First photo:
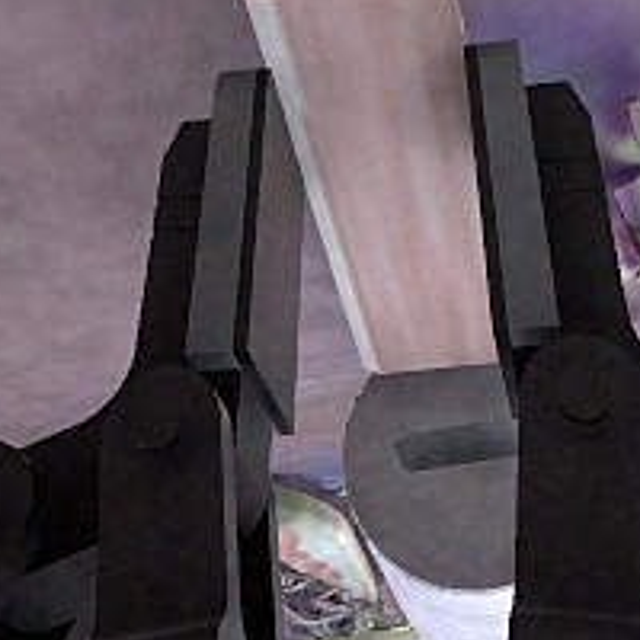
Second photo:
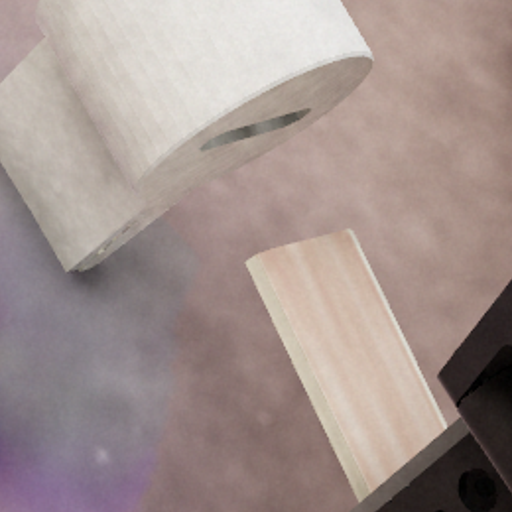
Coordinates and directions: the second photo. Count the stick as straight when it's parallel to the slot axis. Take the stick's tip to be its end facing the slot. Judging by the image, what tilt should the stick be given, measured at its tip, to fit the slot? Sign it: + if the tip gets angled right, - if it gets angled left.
-5°
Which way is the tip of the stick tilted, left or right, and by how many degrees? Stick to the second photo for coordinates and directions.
Right, 5 degrees
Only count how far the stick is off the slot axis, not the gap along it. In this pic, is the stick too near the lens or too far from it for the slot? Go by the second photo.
Too far
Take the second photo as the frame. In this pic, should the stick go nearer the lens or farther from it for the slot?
Nearer
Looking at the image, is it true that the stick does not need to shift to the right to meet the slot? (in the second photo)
No
